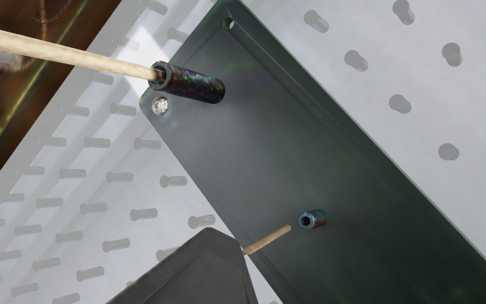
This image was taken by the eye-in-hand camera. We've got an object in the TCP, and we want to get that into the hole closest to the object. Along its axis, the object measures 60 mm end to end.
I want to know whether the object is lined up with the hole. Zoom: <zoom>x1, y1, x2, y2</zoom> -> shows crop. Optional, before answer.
<zoom>240, 190, 340, 290</zoom>
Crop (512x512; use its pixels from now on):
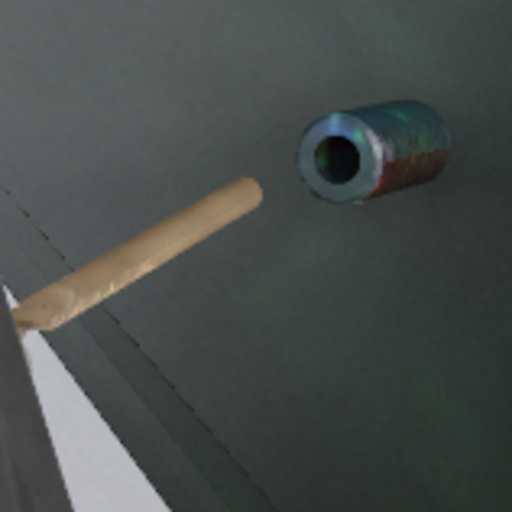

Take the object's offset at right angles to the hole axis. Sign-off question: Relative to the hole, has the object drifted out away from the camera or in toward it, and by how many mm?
Out away from the camera, 5.0 mm

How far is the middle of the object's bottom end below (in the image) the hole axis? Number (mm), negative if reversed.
0.7

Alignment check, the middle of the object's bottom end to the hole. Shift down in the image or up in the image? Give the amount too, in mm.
Up, 0.7 mm

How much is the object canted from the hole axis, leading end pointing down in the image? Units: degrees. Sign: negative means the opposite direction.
-7

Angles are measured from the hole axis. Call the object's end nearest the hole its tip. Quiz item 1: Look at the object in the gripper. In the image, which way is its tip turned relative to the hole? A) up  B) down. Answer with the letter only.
A
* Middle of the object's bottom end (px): (247, 192)
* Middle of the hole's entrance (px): (337, 159)
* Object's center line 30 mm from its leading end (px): (47, 310)
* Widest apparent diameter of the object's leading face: 34 px
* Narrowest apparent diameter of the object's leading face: 30 px
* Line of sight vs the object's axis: 27°
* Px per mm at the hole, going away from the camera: 13.4
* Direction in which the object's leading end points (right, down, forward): [0.47, -0.09, 0.88]
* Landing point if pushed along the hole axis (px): (275, 185)
